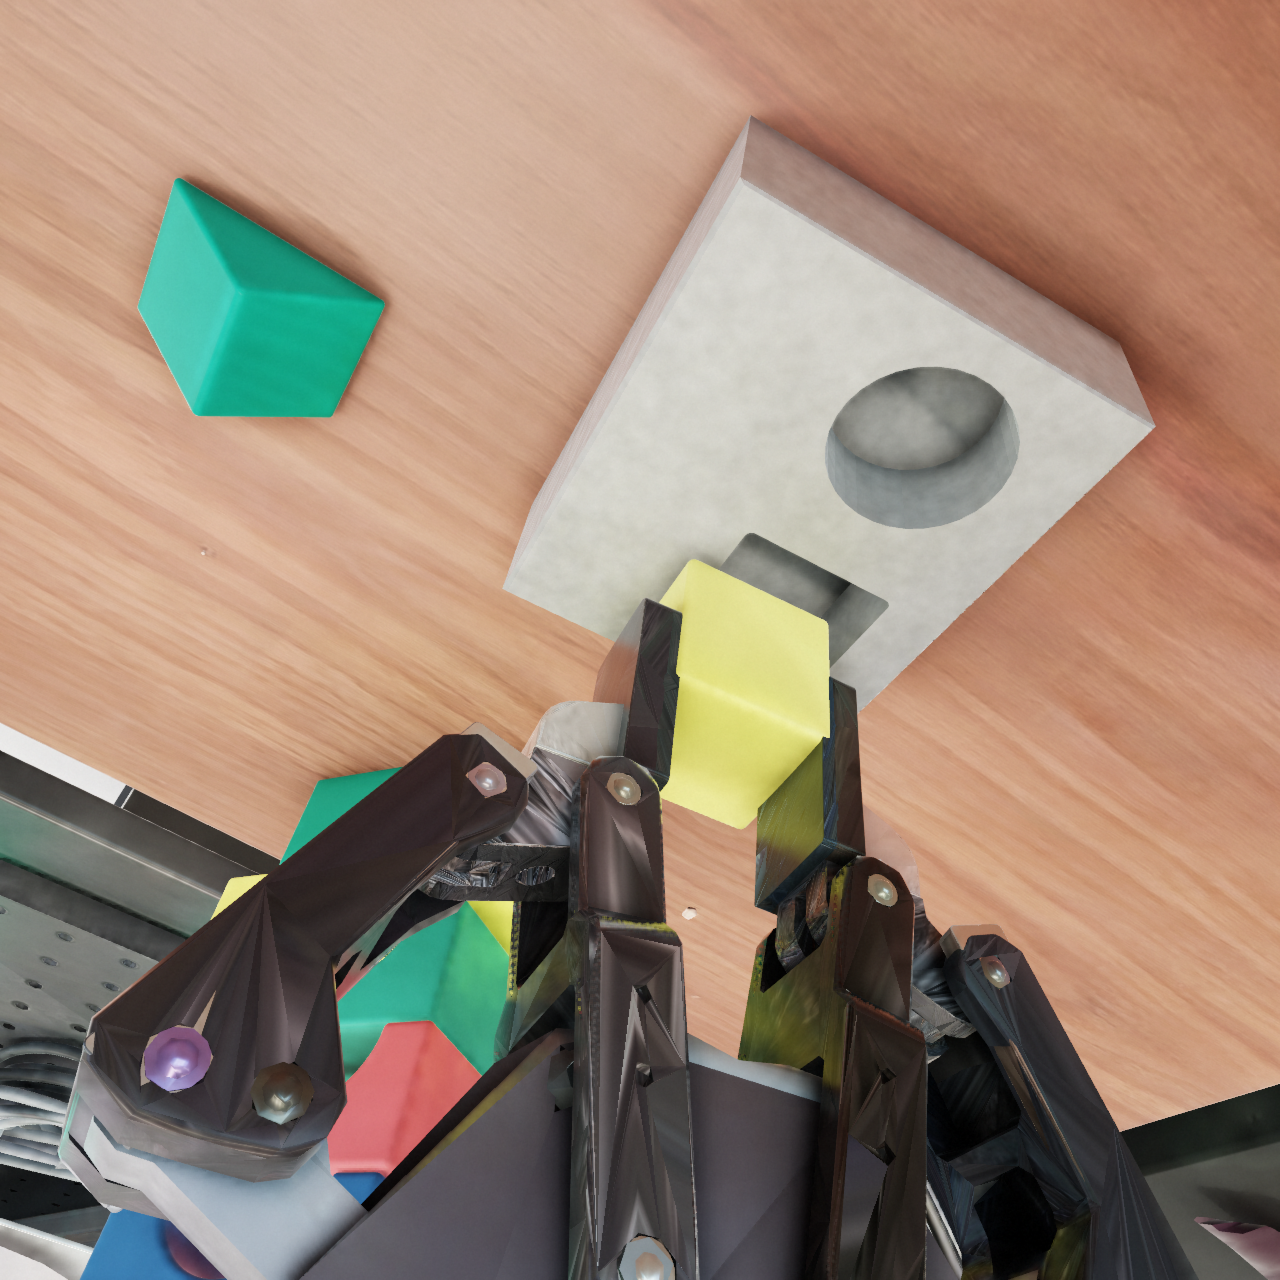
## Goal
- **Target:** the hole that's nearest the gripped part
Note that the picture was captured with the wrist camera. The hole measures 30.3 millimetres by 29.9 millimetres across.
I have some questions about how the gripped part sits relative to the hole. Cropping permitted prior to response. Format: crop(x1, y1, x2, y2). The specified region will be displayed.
crop(560, 230, 1170, 840)
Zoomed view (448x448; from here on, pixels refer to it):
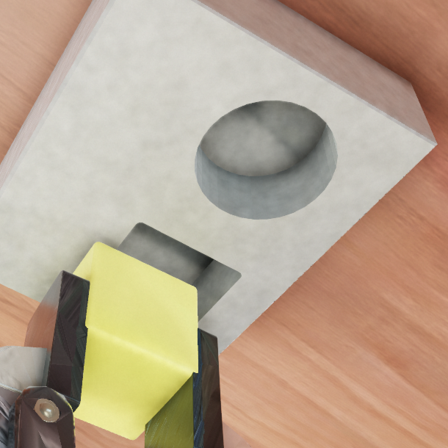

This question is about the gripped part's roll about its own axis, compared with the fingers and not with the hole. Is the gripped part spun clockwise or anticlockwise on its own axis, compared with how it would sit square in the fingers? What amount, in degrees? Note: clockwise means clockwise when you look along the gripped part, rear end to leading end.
1° clockwise

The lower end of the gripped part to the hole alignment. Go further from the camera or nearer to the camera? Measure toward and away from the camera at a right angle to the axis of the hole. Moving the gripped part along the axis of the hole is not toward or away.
Nearer

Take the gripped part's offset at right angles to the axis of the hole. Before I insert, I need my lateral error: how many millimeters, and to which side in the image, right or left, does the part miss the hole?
10 mm, left

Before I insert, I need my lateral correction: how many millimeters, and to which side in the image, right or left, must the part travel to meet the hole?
10 mm, right

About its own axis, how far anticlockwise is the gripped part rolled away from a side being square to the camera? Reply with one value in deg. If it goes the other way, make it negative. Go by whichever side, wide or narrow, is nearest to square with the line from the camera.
-26

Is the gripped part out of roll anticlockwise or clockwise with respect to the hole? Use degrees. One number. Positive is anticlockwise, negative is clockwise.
+1

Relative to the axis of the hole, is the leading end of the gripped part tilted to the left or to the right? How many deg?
1° left
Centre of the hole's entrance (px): (157, 287)
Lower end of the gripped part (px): (118, 300)
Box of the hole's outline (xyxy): [77, 220, 243, 346]
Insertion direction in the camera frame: [0.13, -0.67, 0.73]
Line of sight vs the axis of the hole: 41°
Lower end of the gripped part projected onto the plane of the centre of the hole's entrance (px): (119, 295)
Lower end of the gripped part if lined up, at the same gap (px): (157, 292)
